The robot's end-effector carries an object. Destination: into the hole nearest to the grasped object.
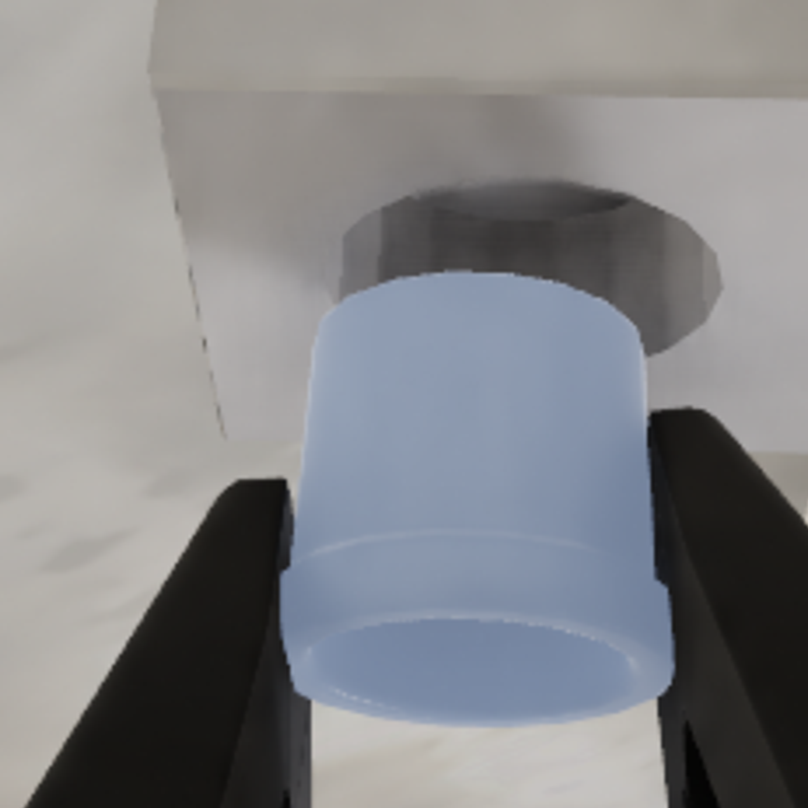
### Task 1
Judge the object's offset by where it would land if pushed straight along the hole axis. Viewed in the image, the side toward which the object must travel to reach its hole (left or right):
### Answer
Right

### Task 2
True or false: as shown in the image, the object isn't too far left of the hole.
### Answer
False

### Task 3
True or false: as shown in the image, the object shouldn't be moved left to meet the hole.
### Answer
True

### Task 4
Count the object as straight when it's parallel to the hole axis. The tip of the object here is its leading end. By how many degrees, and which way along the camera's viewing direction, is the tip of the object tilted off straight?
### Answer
4° toward the camera

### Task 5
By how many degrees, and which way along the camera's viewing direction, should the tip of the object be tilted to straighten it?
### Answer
4° away from the camera
